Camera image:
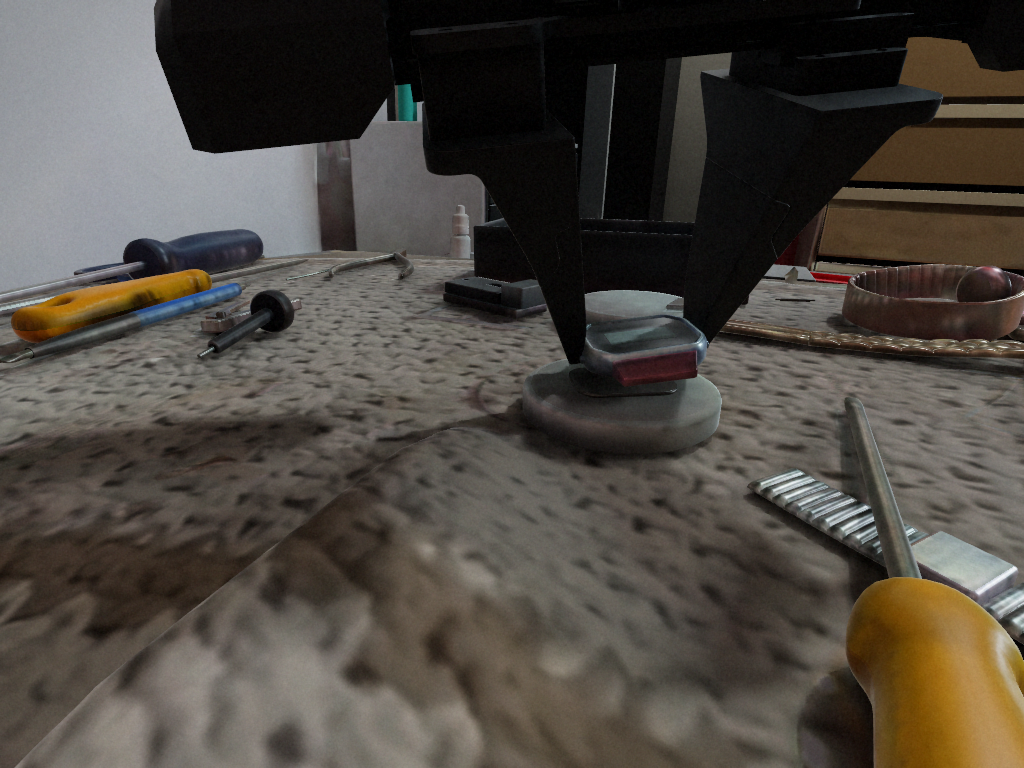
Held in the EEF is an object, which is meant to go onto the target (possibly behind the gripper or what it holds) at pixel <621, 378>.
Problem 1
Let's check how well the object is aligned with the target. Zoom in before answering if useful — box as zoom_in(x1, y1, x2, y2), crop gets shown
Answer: zoom_in(540, 240, 780, 480)
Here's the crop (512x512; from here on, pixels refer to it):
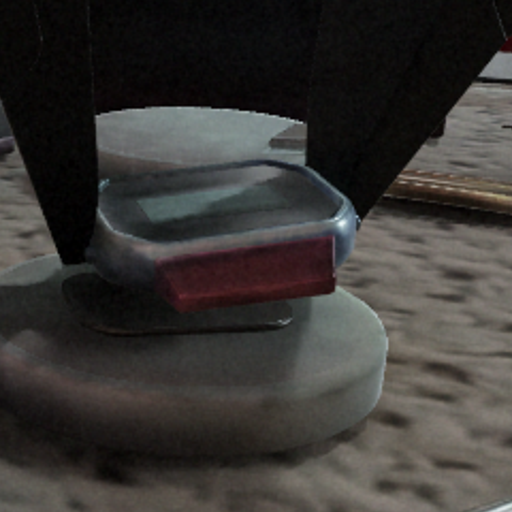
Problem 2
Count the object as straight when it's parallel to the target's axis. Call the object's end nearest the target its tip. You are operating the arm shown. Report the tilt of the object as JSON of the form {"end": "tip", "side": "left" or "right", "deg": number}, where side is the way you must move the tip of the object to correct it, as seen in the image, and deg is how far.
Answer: {"end": "tip", "side": "left", "deg": 4}
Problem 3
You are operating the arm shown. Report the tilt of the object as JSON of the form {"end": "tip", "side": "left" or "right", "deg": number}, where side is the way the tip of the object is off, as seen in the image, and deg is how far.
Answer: {"end": "tip", "side": "right", "deg": 4}
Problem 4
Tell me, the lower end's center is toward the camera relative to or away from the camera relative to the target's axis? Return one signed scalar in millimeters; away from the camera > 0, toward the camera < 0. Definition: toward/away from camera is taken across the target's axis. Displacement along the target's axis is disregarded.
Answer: 6.4
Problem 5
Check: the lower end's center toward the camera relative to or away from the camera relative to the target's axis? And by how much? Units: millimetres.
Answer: 6.4 mm away
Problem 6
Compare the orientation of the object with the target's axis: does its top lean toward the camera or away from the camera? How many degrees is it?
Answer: 6° toward
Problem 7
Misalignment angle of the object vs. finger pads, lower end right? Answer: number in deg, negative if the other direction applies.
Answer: 0
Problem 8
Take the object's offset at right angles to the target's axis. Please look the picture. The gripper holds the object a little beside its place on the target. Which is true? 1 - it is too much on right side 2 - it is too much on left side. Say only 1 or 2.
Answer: 1
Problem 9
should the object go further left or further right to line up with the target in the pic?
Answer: further left
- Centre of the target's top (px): (174, 296)
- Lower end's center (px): (211, 248)
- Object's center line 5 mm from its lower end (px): (211, 214)
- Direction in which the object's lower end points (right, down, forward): [0.08, 0.90, 0.43]
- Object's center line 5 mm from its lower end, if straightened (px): (214, 213)
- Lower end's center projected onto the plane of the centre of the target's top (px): (208, 283)
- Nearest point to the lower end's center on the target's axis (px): (176, 260)
